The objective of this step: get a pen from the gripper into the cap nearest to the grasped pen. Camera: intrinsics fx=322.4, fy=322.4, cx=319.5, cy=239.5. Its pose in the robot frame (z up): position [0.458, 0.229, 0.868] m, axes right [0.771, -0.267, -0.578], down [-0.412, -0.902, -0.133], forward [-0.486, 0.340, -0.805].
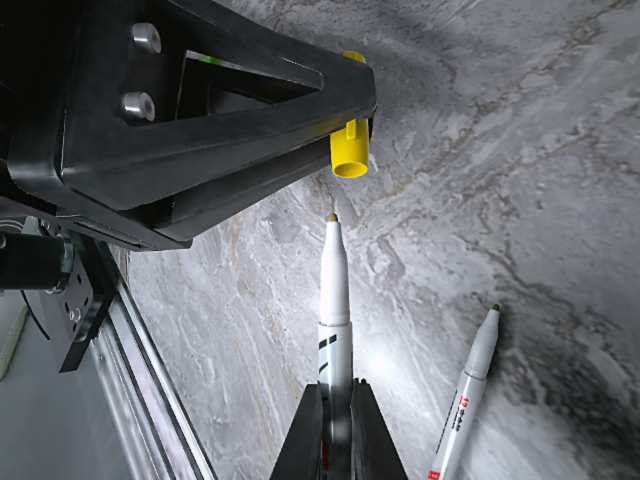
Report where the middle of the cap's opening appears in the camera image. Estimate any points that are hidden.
(350, 170)
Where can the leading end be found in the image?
(333, 212)
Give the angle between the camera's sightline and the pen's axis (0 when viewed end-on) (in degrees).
83.4°
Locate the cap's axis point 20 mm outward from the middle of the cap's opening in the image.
(351, 233)
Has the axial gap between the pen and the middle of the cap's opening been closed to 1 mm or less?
No
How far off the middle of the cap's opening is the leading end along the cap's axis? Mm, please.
14 mm
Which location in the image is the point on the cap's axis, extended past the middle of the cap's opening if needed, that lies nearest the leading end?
(351, 212)
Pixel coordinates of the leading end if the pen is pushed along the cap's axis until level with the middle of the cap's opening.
(333, 170)
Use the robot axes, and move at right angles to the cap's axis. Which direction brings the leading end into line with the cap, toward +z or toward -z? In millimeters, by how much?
-z, 3 mm
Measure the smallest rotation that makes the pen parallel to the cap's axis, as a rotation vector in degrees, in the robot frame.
[-10, 3, 7]
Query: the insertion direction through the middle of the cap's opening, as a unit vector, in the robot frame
[0.28, 0.96, -0.07]
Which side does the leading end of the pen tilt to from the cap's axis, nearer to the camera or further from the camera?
Nearer
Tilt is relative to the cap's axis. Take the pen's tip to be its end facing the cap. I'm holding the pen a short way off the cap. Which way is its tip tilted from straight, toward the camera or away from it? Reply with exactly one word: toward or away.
toward
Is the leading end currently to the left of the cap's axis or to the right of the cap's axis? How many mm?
Left, 5 mm
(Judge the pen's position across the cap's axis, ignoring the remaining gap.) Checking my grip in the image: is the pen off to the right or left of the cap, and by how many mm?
Left, 5 mm
